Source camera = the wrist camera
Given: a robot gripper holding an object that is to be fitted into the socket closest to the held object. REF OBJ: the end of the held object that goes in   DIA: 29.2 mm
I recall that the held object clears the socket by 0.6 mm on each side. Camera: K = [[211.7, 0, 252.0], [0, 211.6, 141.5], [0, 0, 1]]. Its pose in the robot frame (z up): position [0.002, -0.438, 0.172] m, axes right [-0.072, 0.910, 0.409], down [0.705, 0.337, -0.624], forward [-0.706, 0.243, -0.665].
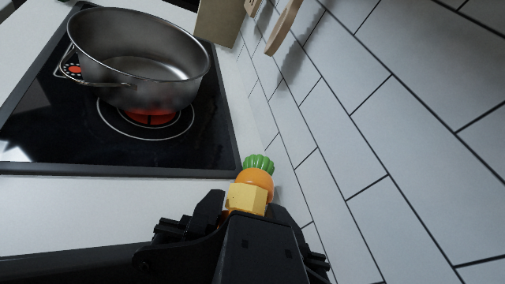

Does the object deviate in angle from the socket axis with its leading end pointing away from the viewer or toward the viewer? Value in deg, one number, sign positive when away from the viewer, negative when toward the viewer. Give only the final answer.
-22

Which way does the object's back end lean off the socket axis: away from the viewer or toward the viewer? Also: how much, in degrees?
Away, 22 deg

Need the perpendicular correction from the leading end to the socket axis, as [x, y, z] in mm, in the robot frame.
[0.7, 9.5, -19.0]

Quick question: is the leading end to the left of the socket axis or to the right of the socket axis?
Left

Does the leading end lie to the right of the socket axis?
No

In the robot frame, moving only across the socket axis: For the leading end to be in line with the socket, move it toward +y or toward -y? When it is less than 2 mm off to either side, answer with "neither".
+y

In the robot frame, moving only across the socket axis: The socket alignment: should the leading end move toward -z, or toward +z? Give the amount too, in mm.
-z, 19 mm

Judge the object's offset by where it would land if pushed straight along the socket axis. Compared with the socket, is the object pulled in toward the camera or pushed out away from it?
Pulled in

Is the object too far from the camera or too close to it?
Too close to the camera, by 21 mm.

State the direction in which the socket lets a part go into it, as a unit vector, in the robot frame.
[-0.99, 0.12, 0.02]

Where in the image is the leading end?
x=249, y=188

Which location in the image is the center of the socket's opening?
x=251, y=196

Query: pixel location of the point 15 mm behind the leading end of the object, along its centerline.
x=245, y=208

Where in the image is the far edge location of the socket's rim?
x=249, y=205

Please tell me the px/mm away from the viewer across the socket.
0.6

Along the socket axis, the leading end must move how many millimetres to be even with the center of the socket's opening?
6 mm

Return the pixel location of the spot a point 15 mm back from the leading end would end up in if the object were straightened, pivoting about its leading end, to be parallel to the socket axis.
x=245, y=205

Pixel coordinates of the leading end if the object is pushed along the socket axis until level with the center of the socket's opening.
x=250, y=182

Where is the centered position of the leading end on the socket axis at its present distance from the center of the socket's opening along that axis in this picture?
x=250, y=203
